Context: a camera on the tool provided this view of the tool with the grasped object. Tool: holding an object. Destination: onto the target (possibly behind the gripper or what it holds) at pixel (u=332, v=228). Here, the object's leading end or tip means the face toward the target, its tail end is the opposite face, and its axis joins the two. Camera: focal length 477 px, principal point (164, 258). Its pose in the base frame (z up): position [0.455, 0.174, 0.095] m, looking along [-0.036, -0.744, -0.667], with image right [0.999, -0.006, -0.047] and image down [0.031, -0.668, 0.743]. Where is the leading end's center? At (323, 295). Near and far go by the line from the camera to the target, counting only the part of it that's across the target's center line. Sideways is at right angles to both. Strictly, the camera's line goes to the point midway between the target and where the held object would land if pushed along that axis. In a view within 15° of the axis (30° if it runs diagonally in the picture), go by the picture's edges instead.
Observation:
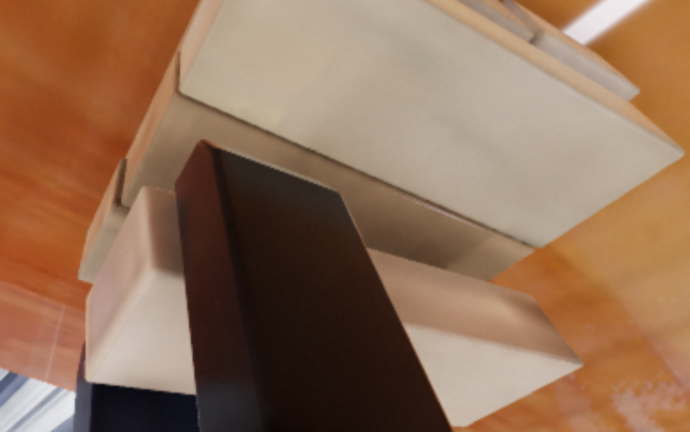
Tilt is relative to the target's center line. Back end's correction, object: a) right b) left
b

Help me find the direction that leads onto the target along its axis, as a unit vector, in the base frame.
[0.00, 0.00, -1.00]

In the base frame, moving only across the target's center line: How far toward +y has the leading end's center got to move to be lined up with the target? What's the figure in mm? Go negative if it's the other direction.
2

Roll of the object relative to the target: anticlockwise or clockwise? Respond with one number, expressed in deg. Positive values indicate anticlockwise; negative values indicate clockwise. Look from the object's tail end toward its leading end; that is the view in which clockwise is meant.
0

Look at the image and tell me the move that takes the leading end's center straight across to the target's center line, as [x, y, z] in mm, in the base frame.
[3.7, 1.8, 0.0]

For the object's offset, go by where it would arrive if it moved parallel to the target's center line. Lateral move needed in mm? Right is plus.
4 mm

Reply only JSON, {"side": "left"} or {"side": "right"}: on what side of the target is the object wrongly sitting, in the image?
{"side": "left"}

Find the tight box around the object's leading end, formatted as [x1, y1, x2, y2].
[85, 181, 531, 361]

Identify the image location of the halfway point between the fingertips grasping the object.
(184, 287)

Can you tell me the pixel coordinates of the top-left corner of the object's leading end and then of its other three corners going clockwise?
(142, 181), (531, 292), (428, 361), (85, 297)

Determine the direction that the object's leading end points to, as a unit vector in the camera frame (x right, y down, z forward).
[-0.10, -0.73, 0.67]

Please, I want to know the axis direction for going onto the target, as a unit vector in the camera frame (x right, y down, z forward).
[0.05, -0.74, 0.67]

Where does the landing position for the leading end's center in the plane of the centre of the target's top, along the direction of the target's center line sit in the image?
(310, 235)
